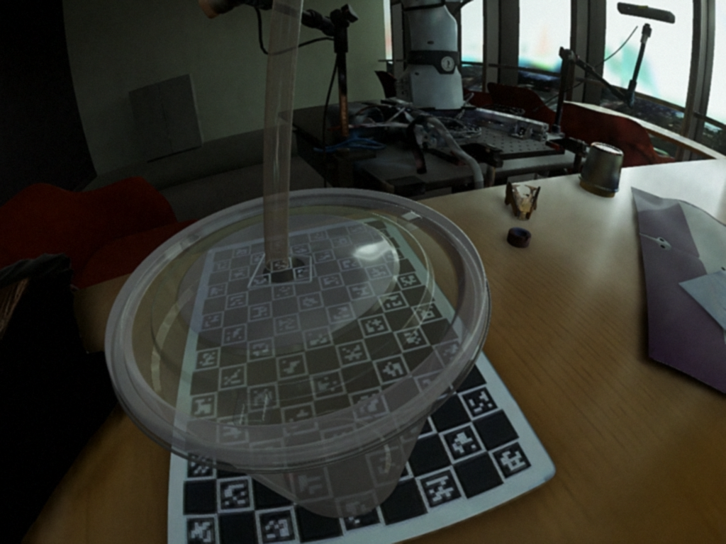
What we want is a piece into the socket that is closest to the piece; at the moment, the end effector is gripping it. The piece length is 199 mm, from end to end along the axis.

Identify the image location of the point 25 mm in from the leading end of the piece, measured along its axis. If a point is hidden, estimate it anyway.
[276, 169]

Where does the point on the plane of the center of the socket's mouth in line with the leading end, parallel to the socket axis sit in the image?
[277, 267]

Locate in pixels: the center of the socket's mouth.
[277, 267]

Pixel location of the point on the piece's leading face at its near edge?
[278, 272]

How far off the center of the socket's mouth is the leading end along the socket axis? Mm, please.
0.7 mm

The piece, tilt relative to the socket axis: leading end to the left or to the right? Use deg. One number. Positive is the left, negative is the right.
10

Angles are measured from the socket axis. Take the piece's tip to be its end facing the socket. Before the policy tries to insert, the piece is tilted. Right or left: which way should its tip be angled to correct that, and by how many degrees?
Right, 10 degrees

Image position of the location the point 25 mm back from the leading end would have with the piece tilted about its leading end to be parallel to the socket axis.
[257, 170]

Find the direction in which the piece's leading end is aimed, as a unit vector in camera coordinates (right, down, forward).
[-0.12, 0.83, 0.55]

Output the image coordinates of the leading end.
[276, 265]

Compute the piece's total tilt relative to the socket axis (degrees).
10
